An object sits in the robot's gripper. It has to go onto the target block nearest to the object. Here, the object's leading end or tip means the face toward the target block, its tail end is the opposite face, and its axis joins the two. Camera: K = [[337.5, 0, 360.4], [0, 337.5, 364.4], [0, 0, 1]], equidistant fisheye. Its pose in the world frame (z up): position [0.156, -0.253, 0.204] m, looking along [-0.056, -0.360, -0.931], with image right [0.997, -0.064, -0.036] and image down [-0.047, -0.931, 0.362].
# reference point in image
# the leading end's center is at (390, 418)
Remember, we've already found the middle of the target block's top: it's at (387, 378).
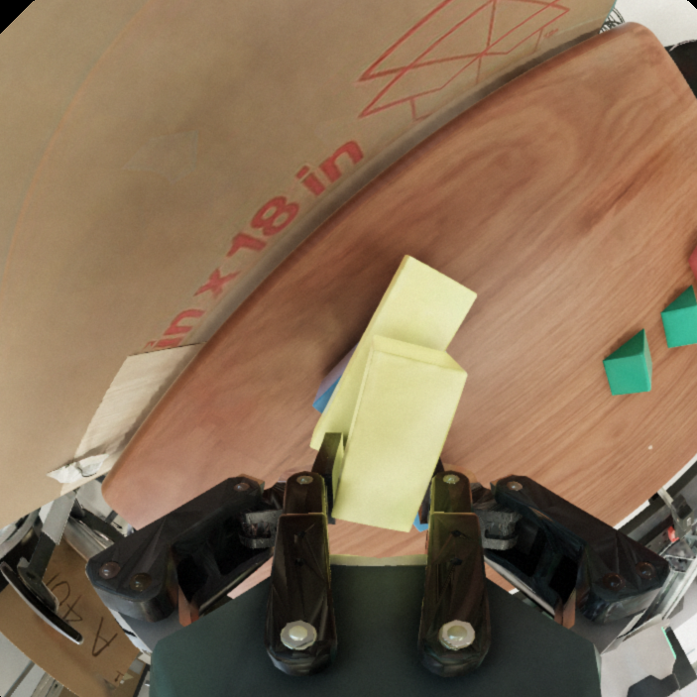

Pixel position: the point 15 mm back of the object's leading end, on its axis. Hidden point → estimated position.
(392, 435)
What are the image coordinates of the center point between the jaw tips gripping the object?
(378, 452)
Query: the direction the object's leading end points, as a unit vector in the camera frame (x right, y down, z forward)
[0.04, -0.23, 0.97]
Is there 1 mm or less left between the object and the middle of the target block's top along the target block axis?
No
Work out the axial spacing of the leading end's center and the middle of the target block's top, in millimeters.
8.2
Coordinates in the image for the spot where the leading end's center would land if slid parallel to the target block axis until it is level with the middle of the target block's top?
(389, 408)
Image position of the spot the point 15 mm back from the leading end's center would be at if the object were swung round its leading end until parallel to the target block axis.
(392, 440)
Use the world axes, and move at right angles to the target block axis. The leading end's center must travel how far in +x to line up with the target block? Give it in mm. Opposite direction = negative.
-0.5
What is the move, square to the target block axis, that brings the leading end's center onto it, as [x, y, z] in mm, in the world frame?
[-0.5, 13.2, 0.0]
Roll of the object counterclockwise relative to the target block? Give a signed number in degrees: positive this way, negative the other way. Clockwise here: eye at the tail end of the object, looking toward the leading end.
13
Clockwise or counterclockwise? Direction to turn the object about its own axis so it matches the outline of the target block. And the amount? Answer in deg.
13 degrees clockwise
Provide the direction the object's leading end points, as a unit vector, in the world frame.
[0.00, -0.14, -0.99]
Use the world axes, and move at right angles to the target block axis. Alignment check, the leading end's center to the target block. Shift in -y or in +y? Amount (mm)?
13.2 mm +y
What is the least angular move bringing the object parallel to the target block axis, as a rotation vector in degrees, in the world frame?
[8, 0, 0]
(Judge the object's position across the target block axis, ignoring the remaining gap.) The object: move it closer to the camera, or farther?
Closer
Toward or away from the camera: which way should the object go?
Toward the camera
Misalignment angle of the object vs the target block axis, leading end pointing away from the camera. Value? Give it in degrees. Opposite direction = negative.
8
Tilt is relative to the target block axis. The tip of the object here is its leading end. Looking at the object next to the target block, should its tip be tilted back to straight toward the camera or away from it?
Its tip should be tilted back toward the camera.
